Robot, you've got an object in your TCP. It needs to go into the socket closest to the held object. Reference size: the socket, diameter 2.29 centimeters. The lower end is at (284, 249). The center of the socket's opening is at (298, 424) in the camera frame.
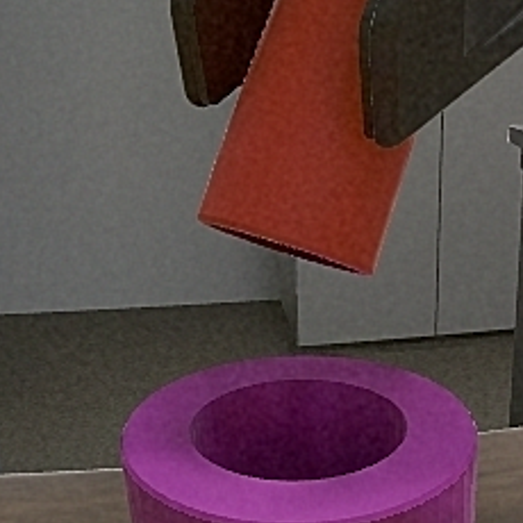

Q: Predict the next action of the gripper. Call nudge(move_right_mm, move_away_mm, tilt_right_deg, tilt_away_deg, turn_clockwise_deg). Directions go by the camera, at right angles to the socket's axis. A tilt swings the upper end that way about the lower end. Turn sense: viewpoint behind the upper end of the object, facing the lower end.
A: nudge(0.8, 0.0, -19, -19, 0)
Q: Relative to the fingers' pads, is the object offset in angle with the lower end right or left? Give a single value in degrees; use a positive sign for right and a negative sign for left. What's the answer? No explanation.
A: 0
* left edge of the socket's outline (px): (189, 427)
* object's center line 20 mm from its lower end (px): (347, 59)
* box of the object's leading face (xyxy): [195, 219, 373, 277]
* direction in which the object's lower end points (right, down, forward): [-0.28, 0.95, -0.14]
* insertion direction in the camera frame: [-0.04, 0.97, 0.25]
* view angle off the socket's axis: 62°
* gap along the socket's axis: 19.0 mm
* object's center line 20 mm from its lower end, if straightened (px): (283, 40)
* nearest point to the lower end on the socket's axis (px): (292, 249)
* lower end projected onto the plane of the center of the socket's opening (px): (290, 424)
